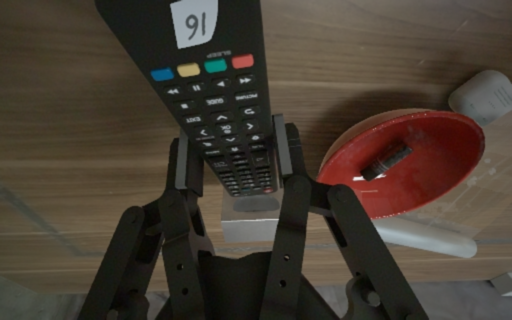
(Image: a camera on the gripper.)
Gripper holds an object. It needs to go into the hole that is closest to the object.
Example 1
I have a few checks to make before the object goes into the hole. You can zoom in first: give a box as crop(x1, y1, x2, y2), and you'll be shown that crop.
crop(50, 20, 350, 320)
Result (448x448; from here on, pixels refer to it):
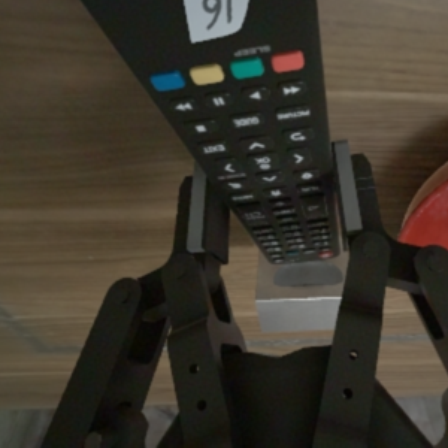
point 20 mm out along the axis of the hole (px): [308, 254]
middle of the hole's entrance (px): [308, 273]
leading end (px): [304, 253]
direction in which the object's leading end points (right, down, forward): [0.13, 0.50, 0.86]
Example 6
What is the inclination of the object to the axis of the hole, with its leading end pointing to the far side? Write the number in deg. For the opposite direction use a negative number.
16
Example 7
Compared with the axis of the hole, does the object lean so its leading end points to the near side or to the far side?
far side
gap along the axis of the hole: 21.7 mm
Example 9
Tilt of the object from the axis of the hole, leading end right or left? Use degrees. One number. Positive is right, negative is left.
7
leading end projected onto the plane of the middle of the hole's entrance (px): [305, 273]
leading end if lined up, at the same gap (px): [308, 253]
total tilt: 17°
